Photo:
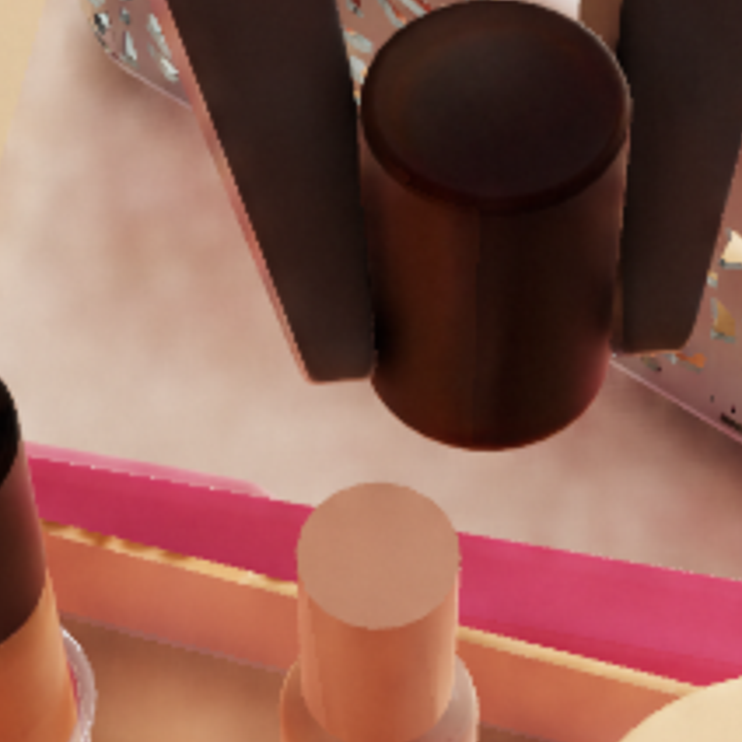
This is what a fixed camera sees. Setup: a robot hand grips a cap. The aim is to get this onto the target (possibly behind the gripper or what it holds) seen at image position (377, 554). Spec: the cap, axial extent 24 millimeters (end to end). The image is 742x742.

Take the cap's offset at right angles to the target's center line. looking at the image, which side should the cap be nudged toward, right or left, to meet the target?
left
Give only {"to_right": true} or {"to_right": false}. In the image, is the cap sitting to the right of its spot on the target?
{"to_right": true}
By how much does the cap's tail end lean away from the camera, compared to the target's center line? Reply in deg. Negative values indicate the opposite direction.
5
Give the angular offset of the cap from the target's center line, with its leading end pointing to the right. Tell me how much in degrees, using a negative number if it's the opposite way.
0
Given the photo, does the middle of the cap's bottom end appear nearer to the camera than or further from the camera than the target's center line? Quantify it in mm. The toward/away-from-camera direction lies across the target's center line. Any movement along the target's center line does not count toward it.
0.4 mm nearer
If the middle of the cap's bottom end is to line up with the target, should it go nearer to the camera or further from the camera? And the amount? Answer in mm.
0.4 mm further
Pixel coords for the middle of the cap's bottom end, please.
(485, 353)
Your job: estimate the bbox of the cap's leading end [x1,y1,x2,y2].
[363, 253, 609, 456]
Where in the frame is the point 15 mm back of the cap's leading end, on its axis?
(493, 201)
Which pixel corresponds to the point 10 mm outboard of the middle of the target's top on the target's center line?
(378, 486)
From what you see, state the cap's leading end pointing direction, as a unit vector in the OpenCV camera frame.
[0.05, 0.52, 0.85]
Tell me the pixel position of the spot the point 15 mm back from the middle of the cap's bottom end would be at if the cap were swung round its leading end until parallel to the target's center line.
(494, 221)
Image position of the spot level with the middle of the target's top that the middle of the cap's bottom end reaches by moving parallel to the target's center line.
(472, 564)
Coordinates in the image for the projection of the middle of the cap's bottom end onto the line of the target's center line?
(380, 343)
